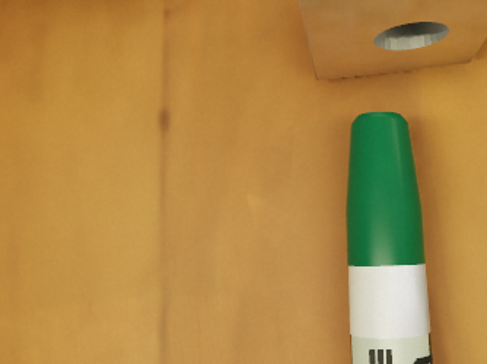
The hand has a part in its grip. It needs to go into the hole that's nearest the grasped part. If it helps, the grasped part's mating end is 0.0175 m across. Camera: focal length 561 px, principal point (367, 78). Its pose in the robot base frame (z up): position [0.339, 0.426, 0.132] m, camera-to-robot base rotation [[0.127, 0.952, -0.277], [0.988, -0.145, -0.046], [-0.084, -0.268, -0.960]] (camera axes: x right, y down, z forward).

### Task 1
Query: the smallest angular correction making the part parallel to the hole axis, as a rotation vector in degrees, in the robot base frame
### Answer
[0, 0, 6]

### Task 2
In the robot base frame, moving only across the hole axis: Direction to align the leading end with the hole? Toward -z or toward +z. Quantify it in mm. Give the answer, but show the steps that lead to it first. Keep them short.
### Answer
Move to the right ≈ 10.5 mm, along [0.00, 1.00, 0.00]
Move away from the viewer ≈ -4.2 mm, along [0.00, 0.00, -1.00]
z: 10.5 × 0.0 + -4.2 × -1.0 = 4.2 mm
Final answer: 4.2 mm +z

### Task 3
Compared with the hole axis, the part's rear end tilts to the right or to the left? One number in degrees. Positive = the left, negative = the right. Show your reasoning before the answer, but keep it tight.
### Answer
Leading end at (379, 116)
50 mm back along its center line: (386, 341)
If it were straight, that would be at (409, 340)
The difference has a component of 23.2 px to the left
At about 4.6 px/mm, that's 23.2 / 4.6 = 5.0 mm
Its rear end leans asin(5.0 / 50) = 6° that way, so its leading end points to the right
Final answer: +6

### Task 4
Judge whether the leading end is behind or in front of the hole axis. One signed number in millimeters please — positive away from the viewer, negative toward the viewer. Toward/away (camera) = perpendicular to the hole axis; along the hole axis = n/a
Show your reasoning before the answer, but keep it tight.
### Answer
Leading end at (379, 116), hole at (411, 36)
Gap along the axis ≈ 17.5 mm
Pushed straight in, it lands at (369, 48)
Its miss has a component of 5.6 px away from the viewer
Scale that way ≈ 1.35 px/mm
Offset = 5.6 / 1.35 = 4.1 mm
Final answer: +4.1

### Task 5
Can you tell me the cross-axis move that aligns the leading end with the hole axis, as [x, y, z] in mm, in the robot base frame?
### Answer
[0.0, 10.5, 4.2]

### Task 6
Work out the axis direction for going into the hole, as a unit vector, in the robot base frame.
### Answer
[-1.00, 0.00, 0.00]

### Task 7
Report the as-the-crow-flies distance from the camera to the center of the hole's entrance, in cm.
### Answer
13.7 cm
